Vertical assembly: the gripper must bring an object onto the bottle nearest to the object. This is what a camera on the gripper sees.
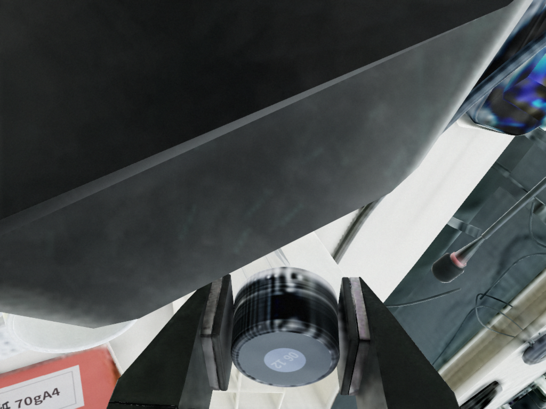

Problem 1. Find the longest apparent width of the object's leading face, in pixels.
102
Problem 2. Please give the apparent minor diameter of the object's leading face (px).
67
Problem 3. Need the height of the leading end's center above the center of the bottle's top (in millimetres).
14.2
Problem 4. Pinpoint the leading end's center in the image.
[285, 301]
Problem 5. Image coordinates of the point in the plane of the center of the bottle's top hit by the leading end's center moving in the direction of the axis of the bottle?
[267, 267]
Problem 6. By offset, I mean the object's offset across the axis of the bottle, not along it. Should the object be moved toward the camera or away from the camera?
away from the camera
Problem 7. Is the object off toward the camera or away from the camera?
toward the camera
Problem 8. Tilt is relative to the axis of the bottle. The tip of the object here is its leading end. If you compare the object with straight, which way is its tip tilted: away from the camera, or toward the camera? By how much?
Away from the camera, 16 degrees
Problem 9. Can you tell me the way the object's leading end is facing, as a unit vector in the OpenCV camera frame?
[0.04, -0.61, 0.80]
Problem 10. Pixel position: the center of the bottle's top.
[255, 279]
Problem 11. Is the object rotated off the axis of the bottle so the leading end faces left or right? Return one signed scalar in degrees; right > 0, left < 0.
+23
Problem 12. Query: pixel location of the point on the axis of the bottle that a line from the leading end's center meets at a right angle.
[272, 314]
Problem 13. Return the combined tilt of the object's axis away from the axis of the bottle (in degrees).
28
